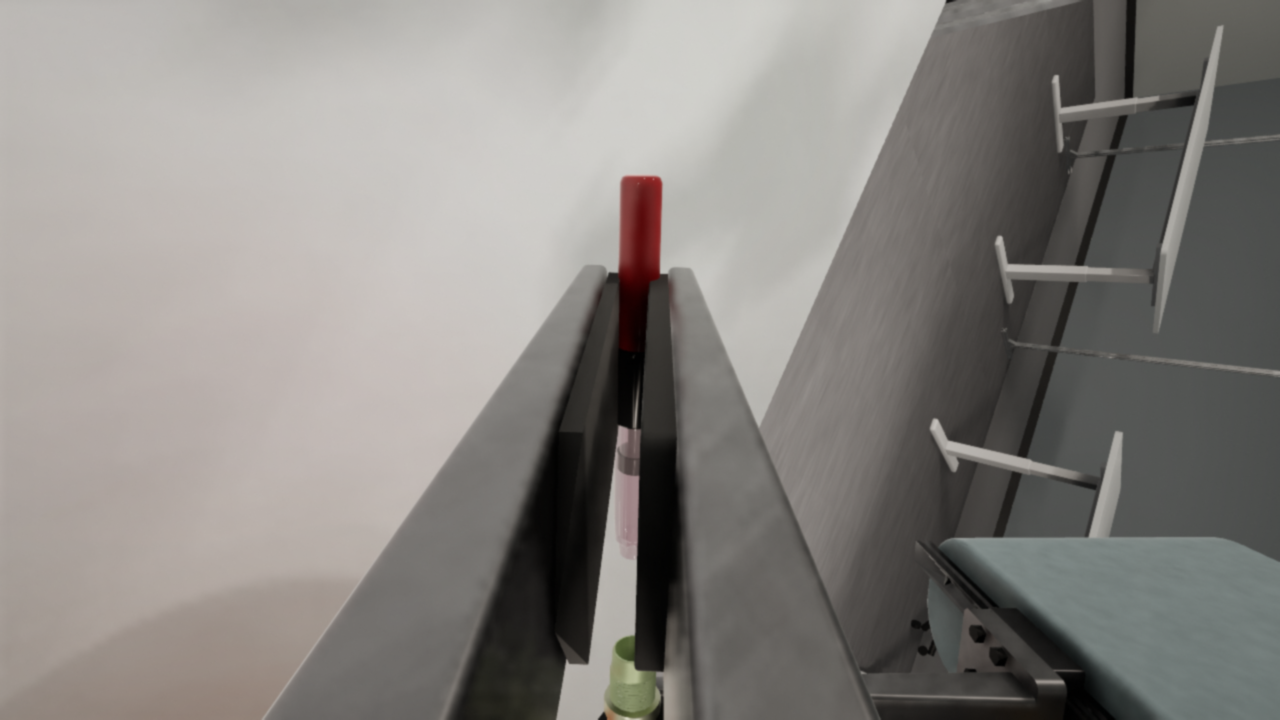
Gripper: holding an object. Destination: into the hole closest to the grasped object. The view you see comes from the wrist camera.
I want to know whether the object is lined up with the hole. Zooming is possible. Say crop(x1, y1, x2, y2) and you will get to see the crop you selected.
crop(450, 350, 820, 720)
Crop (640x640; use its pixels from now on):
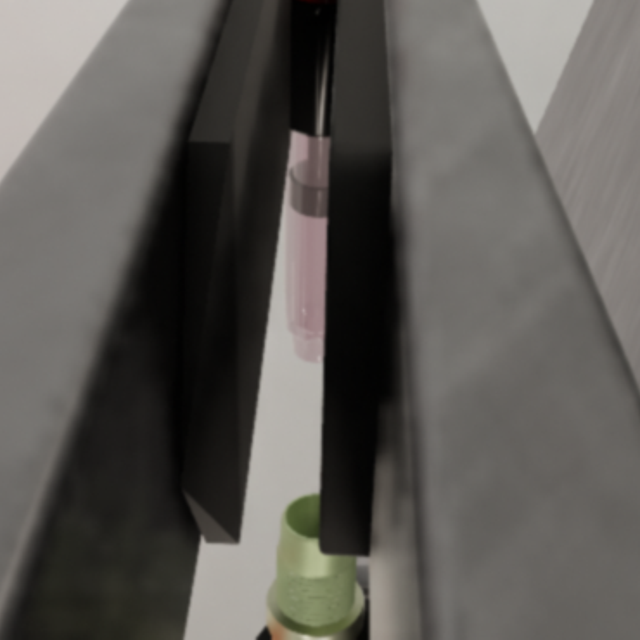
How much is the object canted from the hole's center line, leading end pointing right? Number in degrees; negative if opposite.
0
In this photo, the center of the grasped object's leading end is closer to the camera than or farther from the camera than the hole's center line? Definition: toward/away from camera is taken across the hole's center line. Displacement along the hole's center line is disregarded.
farther
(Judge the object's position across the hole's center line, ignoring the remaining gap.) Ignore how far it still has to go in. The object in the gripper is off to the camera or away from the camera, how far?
Away from the camera, 6.0 mm.
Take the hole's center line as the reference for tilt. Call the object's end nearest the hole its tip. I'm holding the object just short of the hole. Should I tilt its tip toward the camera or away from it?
Toward the camera.
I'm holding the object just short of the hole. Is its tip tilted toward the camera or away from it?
Away from the camera.
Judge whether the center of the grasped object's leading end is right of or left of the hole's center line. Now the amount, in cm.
left, 0.07 cm
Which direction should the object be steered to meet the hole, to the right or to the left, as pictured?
It should be steered to the right.
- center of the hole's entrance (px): [317, 516]
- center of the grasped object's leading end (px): [316, 346]
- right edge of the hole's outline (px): [350, 517]
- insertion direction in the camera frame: [-0.03, 0.99, 0.16]
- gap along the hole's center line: 1.73 cm
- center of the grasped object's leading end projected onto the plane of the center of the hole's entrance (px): [312, 481]
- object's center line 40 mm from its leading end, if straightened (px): [325, 3]
